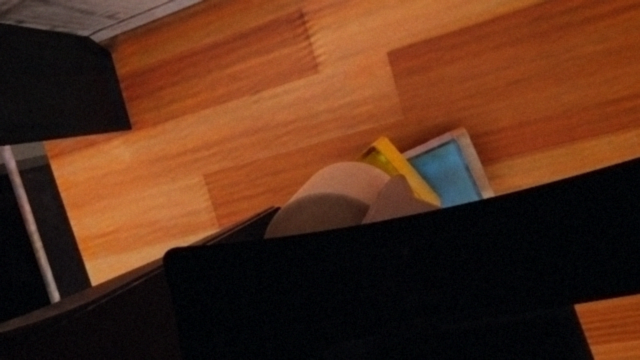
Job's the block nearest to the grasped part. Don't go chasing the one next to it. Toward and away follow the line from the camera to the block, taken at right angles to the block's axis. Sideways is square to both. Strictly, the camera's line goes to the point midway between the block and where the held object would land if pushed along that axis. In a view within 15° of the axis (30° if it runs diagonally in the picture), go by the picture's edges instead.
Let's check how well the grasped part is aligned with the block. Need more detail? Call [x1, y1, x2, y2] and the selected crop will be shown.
[230, 30, 560, 360]
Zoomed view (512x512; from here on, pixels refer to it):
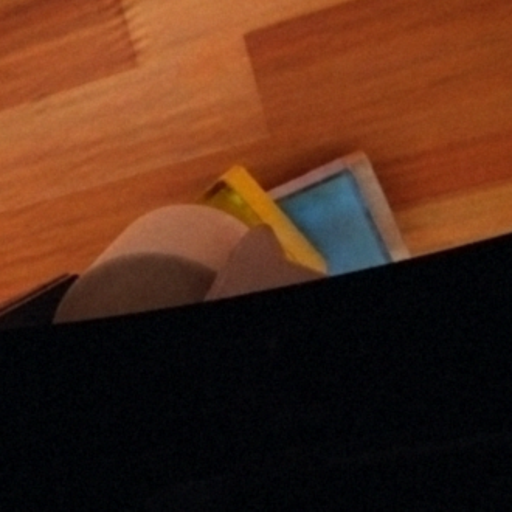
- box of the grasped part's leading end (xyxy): [105, 203, 279, 369]
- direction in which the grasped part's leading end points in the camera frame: [0.22, -0.24, 0.95]
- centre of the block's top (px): [213, 289]
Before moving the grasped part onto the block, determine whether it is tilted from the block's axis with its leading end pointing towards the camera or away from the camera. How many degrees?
towards, 3°
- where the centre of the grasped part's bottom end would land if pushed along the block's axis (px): [202, 270]
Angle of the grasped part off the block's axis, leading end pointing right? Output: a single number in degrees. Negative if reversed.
-3
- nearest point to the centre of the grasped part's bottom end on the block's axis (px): [202, 309]
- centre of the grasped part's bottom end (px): [190, 288]
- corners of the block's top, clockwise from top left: [104, 279], [222, 175], [331, 299], [206, 396]
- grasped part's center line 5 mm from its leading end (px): [185, 298]
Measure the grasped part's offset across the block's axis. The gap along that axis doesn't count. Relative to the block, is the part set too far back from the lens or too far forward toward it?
Too far forward toward the lens, 1.9 mm.
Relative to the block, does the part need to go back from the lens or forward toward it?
Back from the lens, 1.9 mm.
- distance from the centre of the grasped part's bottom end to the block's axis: 4.0 mm
